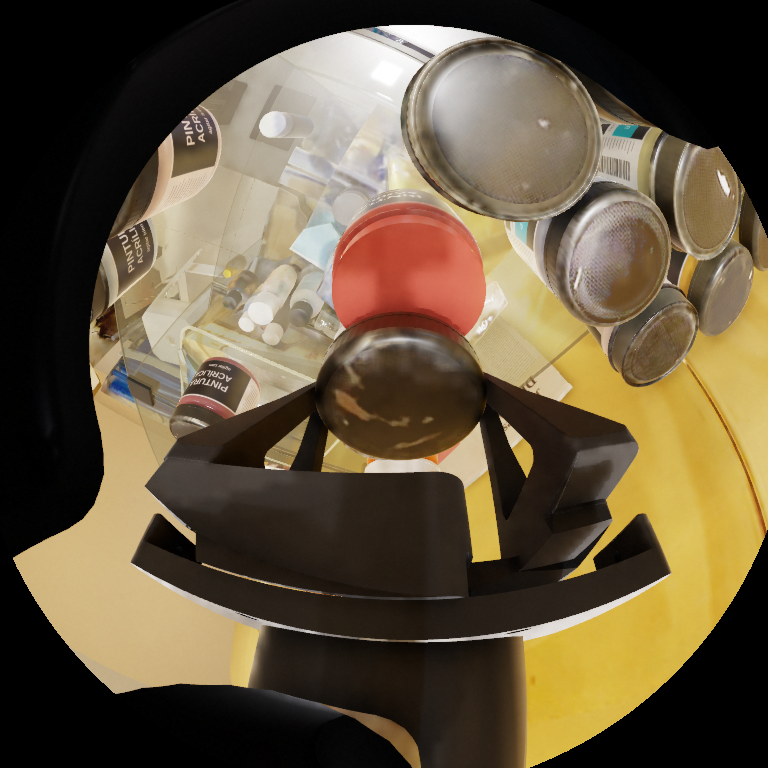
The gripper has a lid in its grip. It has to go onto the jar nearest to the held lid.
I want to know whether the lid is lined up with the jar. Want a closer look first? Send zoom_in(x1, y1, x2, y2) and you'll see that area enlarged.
zoom_in(210, 140, 530, 460)
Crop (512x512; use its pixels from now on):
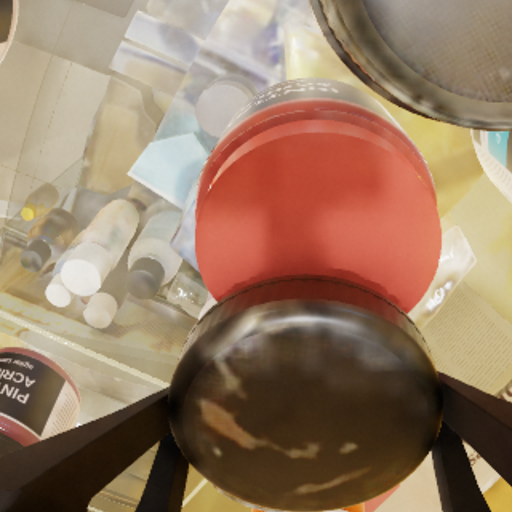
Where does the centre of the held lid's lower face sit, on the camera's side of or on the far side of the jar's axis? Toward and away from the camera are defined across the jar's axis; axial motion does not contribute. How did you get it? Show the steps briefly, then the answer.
Leading end at (305, 394), jar at (319, 253)
Gap along the axis ≈ 15.6 mm
Pushed straight on, it lands at (305, 355)
Its miss has a component of 101.1 px away from the camera
Scale that way ≈ 3.02 px/mm
Offset = 101.1 / 3.02 = 33.5 mm
Final answer: Far side
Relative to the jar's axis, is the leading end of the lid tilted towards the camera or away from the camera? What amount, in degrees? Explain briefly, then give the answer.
Leading end at (305, 394)
10 mm back along its center line: (305, 420)
If it were straight, that would be at (305, 424)
The difference has a component of 3.8 px towards the camera
At about 2.53 px/mm, that's 3.8 / 2.53 = 1.5 mm
Its rear end leans asin(1.5 / 10) = 9° that way, so its leading end points away from the camera
Final answer: 9 degrees away
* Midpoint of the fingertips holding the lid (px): (306, 395)
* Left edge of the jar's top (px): (195, 259)
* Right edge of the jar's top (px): (442, 254)
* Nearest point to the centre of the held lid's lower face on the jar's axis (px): (321, 289)
